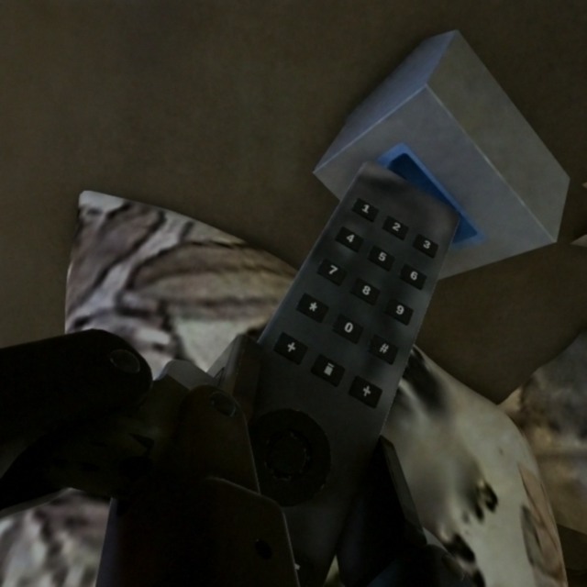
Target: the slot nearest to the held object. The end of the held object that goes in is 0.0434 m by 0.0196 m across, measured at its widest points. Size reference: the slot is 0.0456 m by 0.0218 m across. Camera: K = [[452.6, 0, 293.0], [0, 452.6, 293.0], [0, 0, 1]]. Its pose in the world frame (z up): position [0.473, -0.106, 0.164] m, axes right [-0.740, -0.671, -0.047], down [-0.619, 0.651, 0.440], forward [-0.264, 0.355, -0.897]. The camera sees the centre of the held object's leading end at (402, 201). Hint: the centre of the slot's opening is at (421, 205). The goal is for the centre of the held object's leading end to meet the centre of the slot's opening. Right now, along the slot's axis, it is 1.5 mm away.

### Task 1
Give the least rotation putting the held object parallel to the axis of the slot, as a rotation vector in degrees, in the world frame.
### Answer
[0, 1, -1]
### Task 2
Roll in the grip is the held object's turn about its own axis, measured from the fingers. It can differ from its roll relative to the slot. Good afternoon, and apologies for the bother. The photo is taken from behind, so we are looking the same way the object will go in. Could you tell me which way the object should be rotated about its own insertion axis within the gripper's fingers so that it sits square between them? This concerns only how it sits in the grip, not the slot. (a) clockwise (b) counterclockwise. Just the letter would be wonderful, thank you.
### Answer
a
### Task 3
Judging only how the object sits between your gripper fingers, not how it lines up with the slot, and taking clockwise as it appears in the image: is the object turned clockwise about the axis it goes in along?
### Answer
No
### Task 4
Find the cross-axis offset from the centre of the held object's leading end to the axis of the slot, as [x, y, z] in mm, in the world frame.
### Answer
[-6.5, -3.0, 2.3]
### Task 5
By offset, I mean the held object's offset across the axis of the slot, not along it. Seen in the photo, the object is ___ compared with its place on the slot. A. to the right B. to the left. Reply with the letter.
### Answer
B
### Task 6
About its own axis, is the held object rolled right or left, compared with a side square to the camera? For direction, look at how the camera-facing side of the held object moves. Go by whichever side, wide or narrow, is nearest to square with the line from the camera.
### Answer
Right
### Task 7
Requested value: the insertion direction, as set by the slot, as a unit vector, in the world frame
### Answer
[0.00, -0.60, -0.80]
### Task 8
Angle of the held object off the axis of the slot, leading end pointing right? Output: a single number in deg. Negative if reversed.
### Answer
-1
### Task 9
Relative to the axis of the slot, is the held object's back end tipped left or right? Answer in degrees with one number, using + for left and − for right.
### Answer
-1
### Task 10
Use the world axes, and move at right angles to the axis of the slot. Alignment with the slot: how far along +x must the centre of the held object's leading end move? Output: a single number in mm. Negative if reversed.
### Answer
-6.5
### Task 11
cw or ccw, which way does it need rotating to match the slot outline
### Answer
cw
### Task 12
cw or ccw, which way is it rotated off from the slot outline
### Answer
ccw
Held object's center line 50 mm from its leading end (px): (359, 293)
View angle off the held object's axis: 43 degrees
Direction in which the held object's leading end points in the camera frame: [0.42, -0.75, 0.51]
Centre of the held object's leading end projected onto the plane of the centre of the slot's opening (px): (404, 198)
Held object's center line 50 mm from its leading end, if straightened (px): (357, 292)
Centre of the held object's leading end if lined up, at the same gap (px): (420, 207)
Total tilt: 1 degree
